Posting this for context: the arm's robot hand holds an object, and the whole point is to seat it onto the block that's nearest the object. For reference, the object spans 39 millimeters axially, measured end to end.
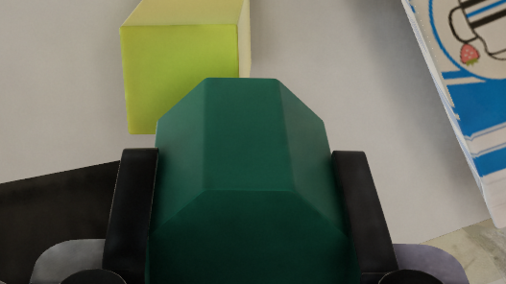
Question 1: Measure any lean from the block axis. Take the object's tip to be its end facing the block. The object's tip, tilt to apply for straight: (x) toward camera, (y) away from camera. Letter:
y

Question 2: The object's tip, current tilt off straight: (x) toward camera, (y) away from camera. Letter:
x

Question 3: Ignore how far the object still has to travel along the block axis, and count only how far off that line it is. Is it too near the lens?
No

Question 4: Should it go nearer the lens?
Yes

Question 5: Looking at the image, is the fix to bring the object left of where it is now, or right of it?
The fix is to bring it left.

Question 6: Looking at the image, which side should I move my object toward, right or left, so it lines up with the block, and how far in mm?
Left, 18 mm

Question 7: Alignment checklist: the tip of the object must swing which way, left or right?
right
